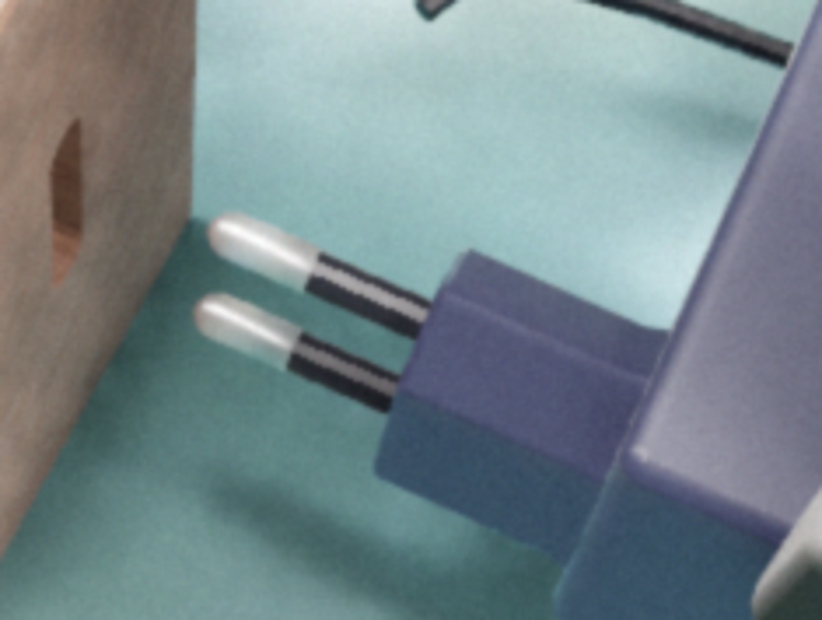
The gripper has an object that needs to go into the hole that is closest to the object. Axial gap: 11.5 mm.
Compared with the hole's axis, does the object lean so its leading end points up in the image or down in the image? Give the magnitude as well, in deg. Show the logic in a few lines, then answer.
Leading end at [203, 266]
50 mm back along its center line: [763, 517]
If it were straight, that would be at [765, 513]
The difference has a component of 4.7 px down in the image
At about 12.45 px/mm, that's 4.7 / 12.45 = 0.4 mm
Its rear end leans asin(0.4 / 50) = 0° that way
Final answer: 0°
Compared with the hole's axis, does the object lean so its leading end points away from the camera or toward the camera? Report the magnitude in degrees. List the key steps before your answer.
If it were straight, the object would be seen about 79° from end-on
It's seen about 85° from end-on
Its rear end leans 85 - 79 = 6° away from the camera, so its leading end points toward the camera
Final answer: Toward, 6°
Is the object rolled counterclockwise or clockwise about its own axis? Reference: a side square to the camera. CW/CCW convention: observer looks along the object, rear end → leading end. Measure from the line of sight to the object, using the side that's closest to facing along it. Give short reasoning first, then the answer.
Across its leading end, its midline runs from [193, 285] to [212, 247]
Square to the camera, that would run from [194, 287] to [212, 245]
So it's rolled about 20° clockwise
Final answer: Clockwise
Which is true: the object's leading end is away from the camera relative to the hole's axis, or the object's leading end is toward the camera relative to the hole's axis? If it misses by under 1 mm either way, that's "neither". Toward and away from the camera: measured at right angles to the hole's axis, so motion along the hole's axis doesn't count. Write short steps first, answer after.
Leading end at [203, 266], hole at [66, 204]
Gap along the axis ≈ 11.5 mm
Pushed straight in, it lands at [77, 211]
Its miss has a component of 12.3 px away from the camera
Scale that way ≈ 2.67 px/mm
Offset = 12.3 / 2.67 = 4.6 mm
Final answer: Away
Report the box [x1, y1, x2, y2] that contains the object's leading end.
[186, 204, 220, 326]
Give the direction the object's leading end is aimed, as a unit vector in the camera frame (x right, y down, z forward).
[-0.91, -0.40, 0.07]
